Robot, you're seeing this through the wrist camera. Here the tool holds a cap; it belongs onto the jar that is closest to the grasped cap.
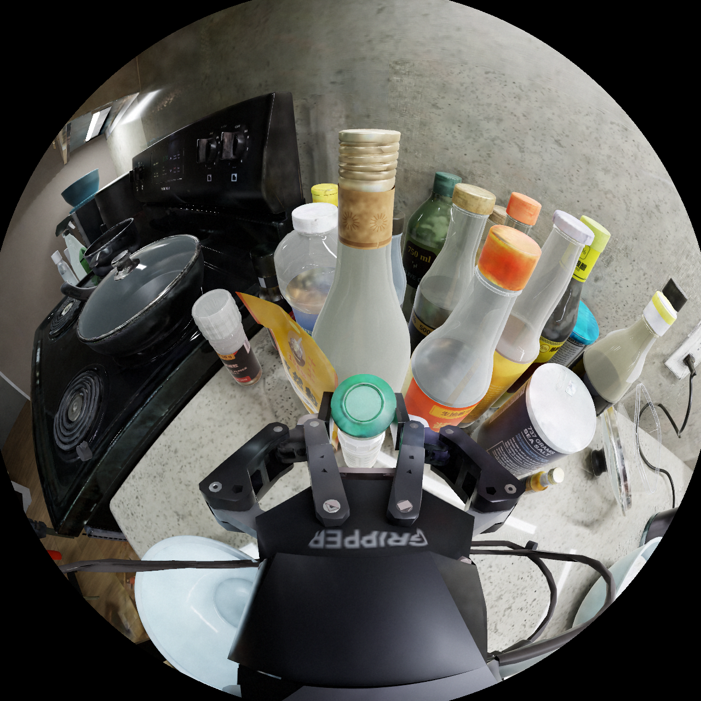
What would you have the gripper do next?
Tilt the cap's tail end 7° away from the viewer, pivoting on its bottom. Shift the cap 0.0018 m toward the viewer. Then push it straight on.
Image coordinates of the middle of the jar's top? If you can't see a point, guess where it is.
x=361, y=424
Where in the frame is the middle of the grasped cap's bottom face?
x=363, y=411
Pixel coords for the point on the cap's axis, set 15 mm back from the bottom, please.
x=364, y=404
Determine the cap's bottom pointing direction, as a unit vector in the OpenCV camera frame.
[0.00, 0.49, 0.87]
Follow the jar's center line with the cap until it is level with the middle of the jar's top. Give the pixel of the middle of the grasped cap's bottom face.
x=362, y=422
